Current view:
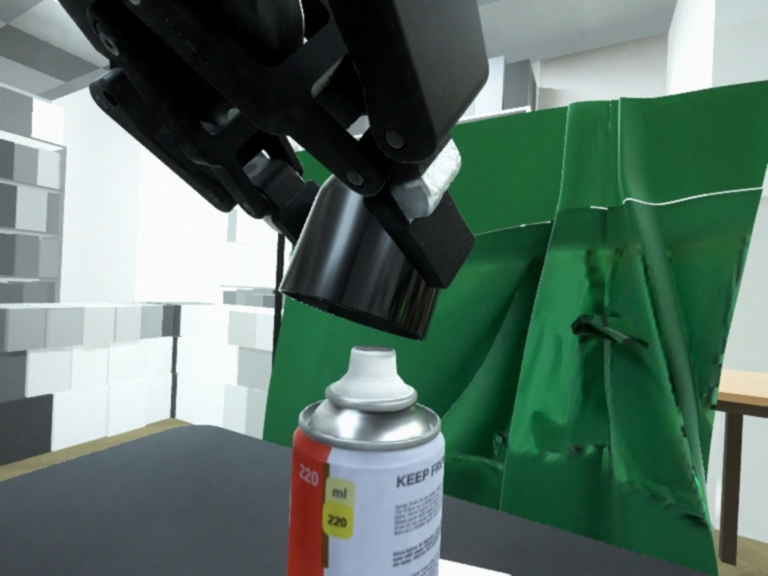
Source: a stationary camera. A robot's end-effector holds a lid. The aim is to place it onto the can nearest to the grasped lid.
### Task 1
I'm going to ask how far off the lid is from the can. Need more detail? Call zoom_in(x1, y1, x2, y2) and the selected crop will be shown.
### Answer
zoom_in(240, 190, 450, 400)
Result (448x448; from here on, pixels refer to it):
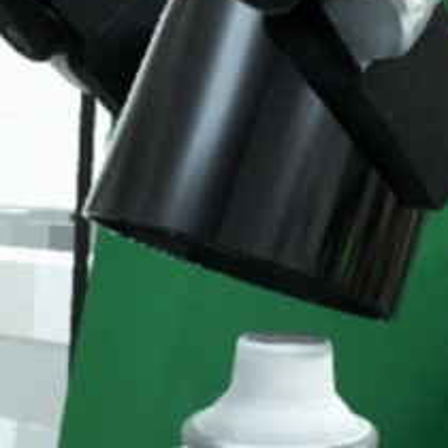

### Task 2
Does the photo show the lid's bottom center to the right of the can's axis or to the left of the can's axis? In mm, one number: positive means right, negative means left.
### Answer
-7.8

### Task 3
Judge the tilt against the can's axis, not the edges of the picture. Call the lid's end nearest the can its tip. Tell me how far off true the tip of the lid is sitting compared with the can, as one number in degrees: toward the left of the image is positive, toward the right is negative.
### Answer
16°

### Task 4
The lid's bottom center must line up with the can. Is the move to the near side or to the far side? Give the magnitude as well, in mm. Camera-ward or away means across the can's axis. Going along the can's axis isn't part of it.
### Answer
Hard to tell from this view: somewhere between 2.0 mm to the near side and 8.0 mm to the far side. I'd look again from closer, or from another side.

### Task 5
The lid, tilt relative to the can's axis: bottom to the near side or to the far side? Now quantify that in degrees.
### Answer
near side, 9 degrees

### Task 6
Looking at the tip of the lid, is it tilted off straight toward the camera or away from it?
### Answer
Toward
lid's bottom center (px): (240, 270)
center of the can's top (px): (284, 337)
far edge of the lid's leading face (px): (237, 280)
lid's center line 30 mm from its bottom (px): (298, 102)
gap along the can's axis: 10.9 mm
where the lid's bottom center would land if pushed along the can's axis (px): (237, 337)
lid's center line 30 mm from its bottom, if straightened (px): (248, 86)
